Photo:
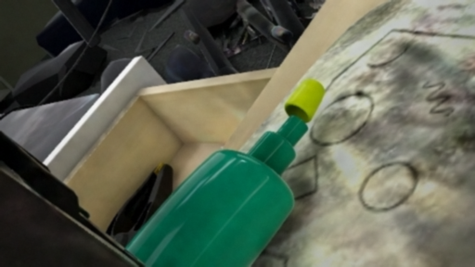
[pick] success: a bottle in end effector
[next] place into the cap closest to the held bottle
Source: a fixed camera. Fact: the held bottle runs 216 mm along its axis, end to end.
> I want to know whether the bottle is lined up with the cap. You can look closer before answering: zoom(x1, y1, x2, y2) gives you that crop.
zoom(240, 80, 340, 180)
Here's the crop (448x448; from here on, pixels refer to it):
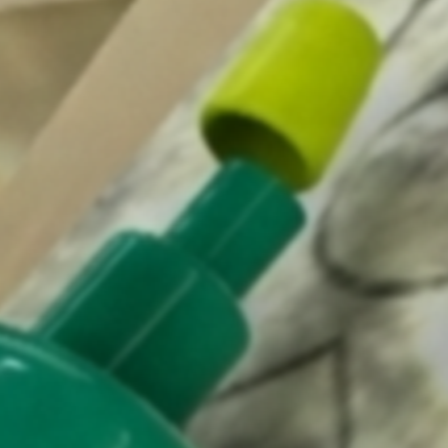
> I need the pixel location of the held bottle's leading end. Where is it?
(266, 193)
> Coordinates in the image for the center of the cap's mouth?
(255, 152)
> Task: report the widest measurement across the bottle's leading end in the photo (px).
101 px
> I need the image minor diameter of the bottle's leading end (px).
35 px
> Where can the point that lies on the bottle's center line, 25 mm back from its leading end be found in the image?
(79, 410)
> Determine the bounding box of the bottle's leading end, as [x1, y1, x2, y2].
[226, 157, 306, 228]
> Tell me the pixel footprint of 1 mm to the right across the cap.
11.8
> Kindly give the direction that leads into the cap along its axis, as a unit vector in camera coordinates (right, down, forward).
[0.51, -0.74, 0.44]
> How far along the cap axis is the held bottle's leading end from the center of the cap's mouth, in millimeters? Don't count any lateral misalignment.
2.2 mm
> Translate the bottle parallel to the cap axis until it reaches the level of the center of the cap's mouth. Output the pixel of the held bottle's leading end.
(278, 174)
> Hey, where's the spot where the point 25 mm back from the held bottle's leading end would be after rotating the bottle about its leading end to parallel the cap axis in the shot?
(121, 419)
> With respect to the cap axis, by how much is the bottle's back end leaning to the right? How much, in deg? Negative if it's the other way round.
-7.6
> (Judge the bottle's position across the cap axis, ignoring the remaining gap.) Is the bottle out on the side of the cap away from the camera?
Yes
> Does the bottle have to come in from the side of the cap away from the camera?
Yes
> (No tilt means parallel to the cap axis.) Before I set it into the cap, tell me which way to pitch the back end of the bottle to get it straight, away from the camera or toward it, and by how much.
Toward the camera by 9.7°
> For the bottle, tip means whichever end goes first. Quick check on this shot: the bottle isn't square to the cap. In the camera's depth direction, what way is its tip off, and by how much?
Toward the camera, 9.7°
